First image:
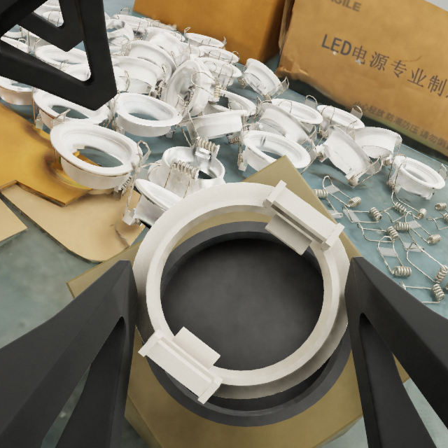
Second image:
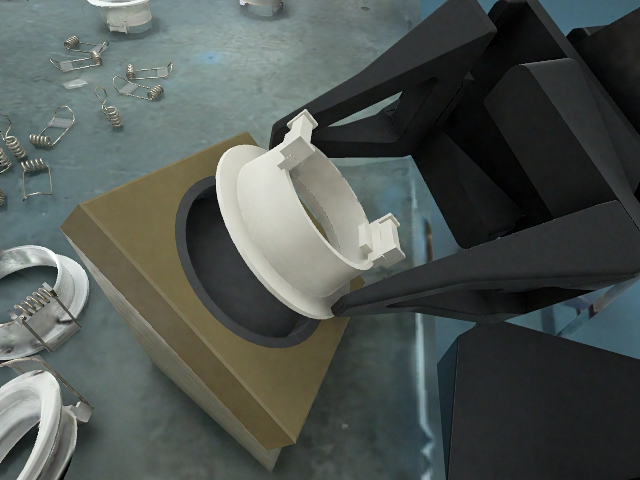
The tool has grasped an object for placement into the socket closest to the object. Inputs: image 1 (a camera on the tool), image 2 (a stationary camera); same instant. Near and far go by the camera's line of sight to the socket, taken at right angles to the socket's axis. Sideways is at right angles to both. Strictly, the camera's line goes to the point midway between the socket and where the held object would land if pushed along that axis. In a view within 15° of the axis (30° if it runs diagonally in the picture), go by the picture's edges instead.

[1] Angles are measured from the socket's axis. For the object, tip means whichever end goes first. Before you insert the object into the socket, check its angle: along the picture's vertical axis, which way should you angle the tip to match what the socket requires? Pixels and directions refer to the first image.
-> Down
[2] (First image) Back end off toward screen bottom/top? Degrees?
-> Toward screen bottom, 7°
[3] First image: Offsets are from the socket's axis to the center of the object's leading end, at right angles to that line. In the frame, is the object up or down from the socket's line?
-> It's up from the line in the frame.
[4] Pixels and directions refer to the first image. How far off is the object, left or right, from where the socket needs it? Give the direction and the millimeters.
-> 2 mm left
